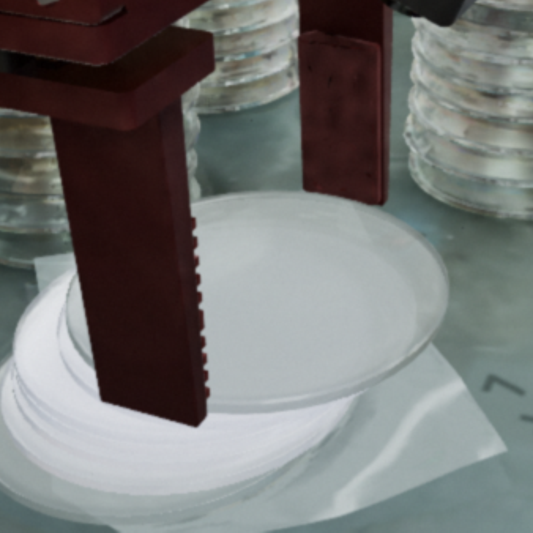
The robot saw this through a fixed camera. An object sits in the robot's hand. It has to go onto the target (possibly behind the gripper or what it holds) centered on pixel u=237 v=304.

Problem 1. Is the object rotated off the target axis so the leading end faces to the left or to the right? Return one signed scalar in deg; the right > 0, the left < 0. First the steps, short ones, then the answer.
Leading end at (259, 291)
10 mm back along its center line: (256, 254)
If it were straight, that would be at (256, 253)
The difference has a component of 0.2 px to the right
At about 4.51 px/mm, that's 0.2 / 4.51 = 0.0 mm
Its rear end leans asin(0.0 / 10) = 0° that way
Answer: 0
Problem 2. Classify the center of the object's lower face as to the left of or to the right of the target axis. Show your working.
Leading end at (259, 291), target at (237, 304)
Gap along the axis ≈ 9.9 mm
Pushed straight on, it lands at (261, 328)
Its miss has a component of 22.4 px to the right
Scale that way ≈ 4.31 px/mm
Offset = 22.4 / 4.31 = 5.2 mm
Answer: Right
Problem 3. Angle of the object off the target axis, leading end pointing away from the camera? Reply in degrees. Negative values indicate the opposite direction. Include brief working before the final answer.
Leading end at (259, 291)
10 mm back along its center line: (256, 254)
If it were straight, that would be at (256, 253)
The difference has a component of 0.3 px nearer to the camera
At about 2.28 px/mm, that's 0.3 / 2.28 = 0.1 mm
Its rear end leans asin(0.1 / 10) = 1° that way, so its leading end points further from the camera
Answer: +1
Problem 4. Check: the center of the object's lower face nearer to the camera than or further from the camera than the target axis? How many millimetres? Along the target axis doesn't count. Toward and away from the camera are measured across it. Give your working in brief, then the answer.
Leading end at (259, 291), target at (237, 304)
Gap along the axis ≈ 9.9 mm
Pushed straight on, it lands at (261, 328)
Its miss has a component of 25.8 px nearer to the camera
Scale that way ≈ 2.37 px/mm
Offset = 25.8 / 2.37 = 10.9 mm
Answer: Nearer, 10.9 mm
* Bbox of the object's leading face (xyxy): [65, 198, 448, 414]
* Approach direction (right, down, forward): [0.01, 0.90, 0.44]
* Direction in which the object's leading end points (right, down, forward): [0.00, 0.89, 0.45]
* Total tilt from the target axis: 1°
